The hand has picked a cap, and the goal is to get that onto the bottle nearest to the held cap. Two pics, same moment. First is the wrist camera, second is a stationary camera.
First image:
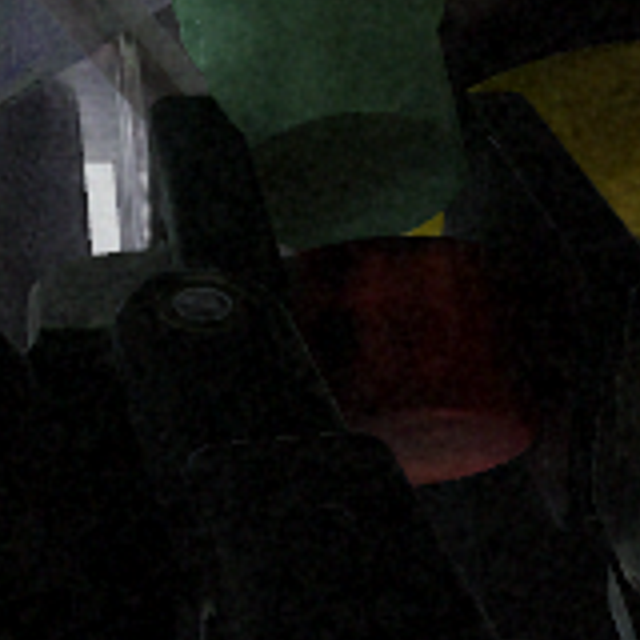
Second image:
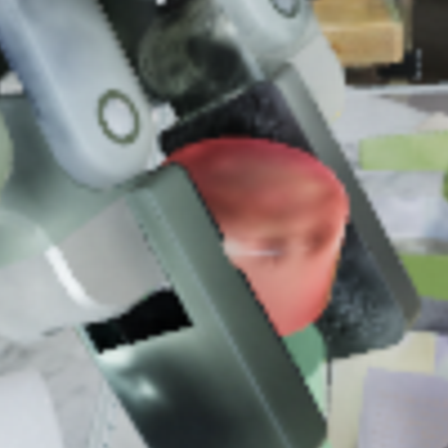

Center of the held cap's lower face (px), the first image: (370, 289)
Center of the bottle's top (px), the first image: (346, 184)
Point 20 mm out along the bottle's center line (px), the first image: (390, 398)
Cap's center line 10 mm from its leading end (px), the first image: (390, 409)
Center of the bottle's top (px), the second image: (238, 349)
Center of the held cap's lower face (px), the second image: (236, 277)
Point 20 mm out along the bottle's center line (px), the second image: (233, 208)
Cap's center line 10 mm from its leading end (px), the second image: (245, 208)
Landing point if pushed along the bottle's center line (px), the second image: (238, 347)
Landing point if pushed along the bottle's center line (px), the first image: (348, 183)
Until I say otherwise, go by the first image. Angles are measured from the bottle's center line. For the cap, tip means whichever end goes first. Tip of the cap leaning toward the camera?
Yes
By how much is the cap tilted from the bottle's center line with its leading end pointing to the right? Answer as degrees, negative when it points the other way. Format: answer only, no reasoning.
2
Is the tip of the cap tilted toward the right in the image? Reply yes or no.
yes
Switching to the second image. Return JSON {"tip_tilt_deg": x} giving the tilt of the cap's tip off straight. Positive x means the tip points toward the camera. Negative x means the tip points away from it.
{"tip_tilt_deg": -5}
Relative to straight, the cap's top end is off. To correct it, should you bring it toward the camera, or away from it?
away
